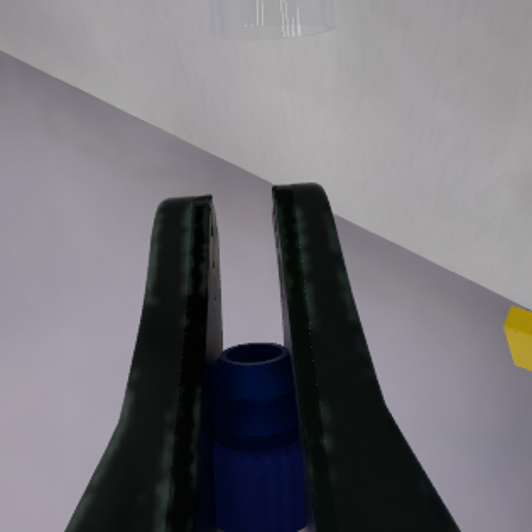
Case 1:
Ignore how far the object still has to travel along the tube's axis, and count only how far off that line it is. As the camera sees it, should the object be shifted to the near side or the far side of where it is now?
the near side
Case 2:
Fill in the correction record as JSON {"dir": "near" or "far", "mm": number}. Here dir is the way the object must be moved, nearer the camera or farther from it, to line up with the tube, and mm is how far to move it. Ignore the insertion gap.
{"dir": "near", "mm": 8.0}
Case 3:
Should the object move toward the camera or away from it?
toward
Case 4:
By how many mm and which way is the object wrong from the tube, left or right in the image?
4.2 mm left
